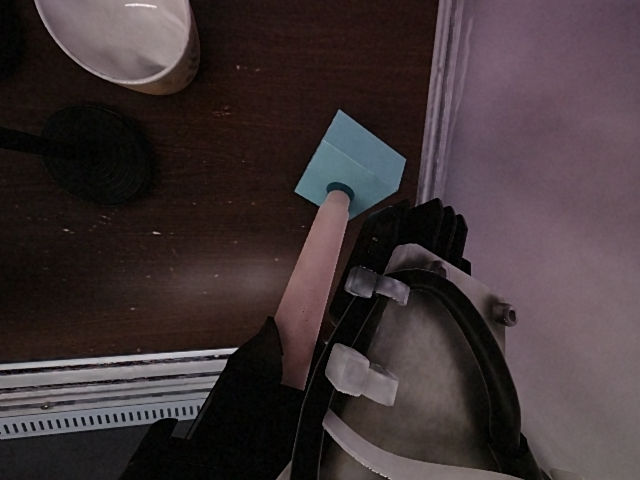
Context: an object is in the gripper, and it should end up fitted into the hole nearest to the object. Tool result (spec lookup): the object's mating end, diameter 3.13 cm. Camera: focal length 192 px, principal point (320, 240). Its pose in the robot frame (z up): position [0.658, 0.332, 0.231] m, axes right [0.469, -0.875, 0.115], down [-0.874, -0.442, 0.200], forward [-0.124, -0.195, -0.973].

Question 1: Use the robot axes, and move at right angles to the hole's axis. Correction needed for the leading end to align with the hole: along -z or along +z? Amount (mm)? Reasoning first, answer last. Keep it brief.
Move right ≈ -0.7 mm, along [0.10, -0.98, 0.19]
Move to the far side ≈ -3.4 mm, along [-0.47, -0.21, -0.86]
z: -0.7 × 0.19 + -3.4 × -0.86 = 2.8 mm
Final answer: +z, 2.8 mm

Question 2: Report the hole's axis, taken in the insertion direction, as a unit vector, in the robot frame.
[0.88, 0.00, -0.48]

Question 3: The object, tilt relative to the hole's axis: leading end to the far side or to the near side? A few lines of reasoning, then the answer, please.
If it were straight, the object would be seen about 56° from end-on
It's seen about 46° from end-on
Its tail end leans 56 - 46 = 10° to the near side, so its leading end points to the far side
Final answer: Far side

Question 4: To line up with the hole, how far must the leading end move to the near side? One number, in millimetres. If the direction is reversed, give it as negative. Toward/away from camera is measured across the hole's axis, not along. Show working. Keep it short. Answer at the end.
Leading end at (338, 198), hole at (340, 192)
Gap along the axis ≈ 5.1 mm
Pushed straight in, it lands at (340, 194)
Its miss has a component of 1.9 px to the far side
Scale that way ≈ 0.56 px/mm
Offset = 1.9 / 0.56 = 3.4 mm
Final answer: 3.4

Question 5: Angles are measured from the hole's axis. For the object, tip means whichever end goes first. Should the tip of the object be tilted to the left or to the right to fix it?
The tip should be tilted to the right.

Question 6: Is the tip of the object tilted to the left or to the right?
The tip is tilted to the left.

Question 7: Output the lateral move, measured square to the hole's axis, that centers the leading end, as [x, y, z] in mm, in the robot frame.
[1.5, 1.4, 2.7]

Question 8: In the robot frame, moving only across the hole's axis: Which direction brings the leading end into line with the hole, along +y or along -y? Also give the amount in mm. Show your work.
Move right ≈ -0.7 mm, along [0.10, -0.98, 0.19]
Move to the far side ≈ -3.4 mm, along [-0.47, -0.21, -0.86]
y: -0.7 × -0.98 + -3.4 × -0.21 = 1.4 mm
Final answer: +y, 1.4 mm

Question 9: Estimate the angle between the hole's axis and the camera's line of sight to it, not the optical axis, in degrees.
54°

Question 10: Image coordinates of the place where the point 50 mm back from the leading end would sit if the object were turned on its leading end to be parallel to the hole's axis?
(322, 238)

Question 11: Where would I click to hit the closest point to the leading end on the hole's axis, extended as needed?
(338, 196)
